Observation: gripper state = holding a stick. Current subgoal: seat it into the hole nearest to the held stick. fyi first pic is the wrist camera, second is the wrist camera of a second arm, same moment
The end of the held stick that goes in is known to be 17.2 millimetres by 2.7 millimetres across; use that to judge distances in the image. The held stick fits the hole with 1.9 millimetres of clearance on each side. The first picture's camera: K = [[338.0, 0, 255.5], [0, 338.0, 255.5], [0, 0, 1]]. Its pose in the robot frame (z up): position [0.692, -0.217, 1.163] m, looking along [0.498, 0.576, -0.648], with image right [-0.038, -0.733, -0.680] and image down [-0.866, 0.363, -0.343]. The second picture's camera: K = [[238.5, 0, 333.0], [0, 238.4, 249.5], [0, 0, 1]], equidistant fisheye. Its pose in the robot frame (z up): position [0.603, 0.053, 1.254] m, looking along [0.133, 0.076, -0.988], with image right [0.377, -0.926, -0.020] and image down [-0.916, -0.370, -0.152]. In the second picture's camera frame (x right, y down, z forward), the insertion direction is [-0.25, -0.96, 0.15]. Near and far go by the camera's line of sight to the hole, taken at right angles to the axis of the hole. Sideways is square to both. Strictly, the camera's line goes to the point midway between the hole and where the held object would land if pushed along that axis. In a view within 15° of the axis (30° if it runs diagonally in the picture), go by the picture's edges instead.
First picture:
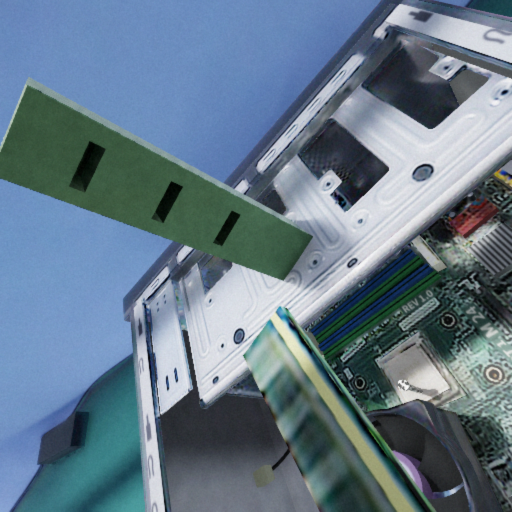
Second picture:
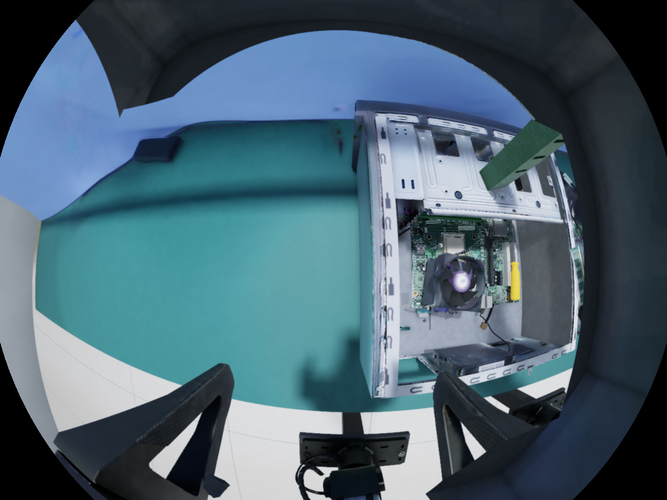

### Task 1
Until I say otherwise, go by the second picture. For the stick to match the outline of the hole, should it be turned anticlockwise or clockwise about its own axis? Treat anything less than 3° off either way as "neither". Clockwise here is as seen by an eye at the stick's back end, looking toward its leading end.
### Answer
neither

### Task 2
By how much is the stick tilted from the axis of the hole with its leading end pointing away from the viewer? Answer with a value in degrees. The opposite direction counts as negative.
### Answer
+5

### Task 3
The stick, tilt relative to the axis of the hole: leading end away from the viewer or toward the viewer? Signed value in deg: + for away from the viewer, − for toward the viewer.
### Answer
+5

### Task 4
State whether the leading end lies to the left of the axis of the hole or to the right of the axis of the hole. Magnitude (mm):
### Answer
4 mm right

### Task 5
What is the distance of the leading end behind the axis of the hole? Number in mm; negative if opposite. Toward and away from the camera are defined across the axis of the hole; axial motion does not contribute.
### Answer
-1

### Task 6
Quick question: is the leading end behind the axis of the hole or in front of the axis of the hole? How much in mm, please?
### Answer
1 mm in front
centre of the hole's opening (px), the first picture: (167, 202)
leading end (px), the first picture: (264, 331)
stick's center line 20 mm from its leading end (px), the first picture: (303, 396)
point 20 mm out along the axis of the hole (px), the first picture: (179, 218)
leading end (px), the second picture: (574, 247)
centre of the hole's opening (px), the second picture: (539, 157)
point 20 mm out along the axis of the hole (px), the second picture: (547, 174)
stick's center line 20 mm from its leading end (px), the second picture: (578, 266)
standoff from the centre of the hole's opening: 101 mm
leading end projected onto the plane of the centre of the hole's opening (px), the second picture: (542, 155)
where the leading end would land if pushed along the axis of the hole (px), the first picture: (161, 196)

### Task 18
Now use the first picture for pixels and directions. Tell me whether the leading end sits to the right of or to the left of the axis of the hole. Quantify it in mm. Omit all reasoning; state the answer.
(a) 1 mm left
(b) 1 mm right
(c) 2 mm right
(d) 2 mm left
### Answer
d
